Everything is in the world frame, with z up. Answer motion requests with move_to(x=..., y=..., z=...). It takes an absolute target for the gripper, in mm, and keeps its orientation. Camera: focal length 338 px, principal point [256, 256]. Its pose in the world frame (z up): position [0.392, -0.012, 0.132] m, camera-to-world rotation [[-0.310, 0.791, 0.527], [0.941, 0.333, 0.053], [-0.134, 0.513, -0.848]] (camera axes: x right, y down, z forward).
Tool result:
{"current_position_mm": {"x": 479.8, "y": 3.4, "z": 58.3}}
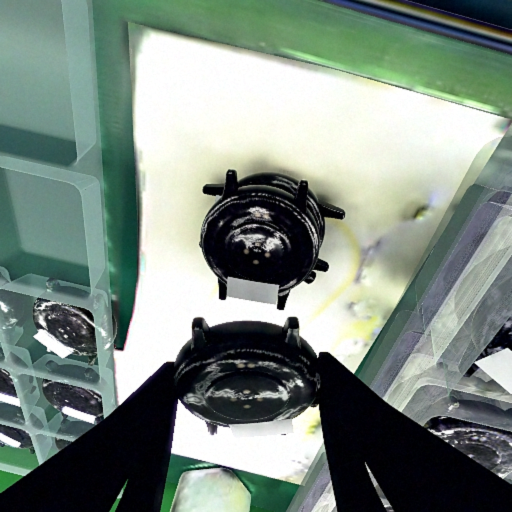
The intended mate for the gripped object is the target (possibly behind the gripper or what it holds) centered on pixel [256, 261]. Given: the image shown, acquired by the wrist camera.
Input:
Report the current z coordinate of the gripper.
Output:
58.3 mm

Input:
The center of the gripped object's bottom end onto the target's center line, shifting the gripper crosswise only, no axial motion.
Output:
move_to(x=461.5, y=-4.0, z=58.3)
